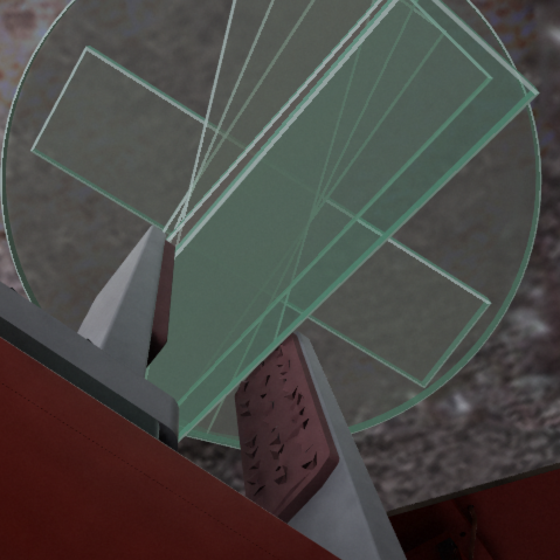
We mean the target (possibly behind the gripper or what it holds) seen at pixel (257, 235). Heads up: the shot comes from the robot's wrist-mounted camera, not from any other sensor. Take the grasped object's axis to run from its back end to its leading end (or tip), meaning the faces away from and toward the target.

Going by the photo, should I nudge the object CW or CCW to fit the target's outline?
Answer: Nudge it 2° CW.
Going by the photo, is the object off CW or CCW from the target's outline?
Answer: It's off 2° CCW.
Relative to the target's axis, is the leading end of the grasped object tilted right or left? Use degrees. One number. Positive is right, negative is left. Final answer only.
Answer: 4
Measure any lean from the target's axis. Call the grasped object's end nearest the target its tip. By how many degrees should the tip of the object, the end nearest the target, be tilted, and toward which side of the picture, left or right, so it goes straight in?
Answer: 4° to the left
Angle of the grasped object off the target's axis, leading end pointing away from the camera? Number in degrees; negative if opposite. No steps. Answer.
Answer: -11
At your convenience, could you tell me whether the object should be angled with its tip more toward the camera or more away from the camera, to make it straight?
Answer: Away
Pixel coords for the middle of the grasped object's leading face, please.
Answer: (256, 263)
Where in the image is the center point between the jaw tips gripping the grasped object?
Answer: (204, 321)
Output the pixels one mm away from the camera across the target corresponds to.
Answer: 4.2
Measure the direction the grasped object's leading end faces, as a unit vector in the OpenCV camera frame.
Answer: [0.10, -0.50, 0.86]
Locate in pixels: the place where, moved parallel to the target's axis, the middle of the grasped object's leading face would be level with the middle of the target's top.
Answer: (258, 236)
